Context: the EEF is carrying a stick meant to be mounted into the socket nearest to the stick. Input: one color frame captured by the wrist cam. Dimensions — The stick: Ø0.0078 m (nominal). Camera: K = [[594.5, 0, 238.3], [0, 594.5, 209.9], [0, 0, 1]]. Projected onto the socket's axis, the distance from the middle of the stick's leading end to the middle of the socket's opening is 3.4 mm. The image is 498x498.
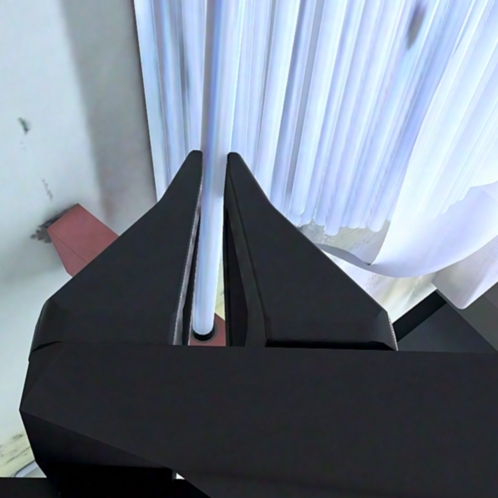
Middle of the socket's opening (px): (203, 329)
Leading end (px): (202, 325)
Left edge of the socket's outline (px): (191, 331)
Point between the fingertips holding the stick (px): (213, 169)
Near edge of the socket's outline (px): (204, 341)
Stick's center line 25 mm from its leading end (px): (205, 290)
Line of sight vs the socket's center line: 23 degrees
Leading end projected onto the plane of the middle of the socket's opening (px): (202, 329)

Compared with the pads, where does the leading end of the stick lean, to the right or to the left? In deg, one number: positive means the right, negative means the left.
0

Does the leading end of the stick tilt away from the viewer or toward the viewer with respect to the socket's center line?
Toward

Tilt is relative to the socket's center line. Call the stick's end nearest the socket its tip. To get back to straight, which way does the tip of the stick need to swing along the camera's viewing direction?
Away from the camera
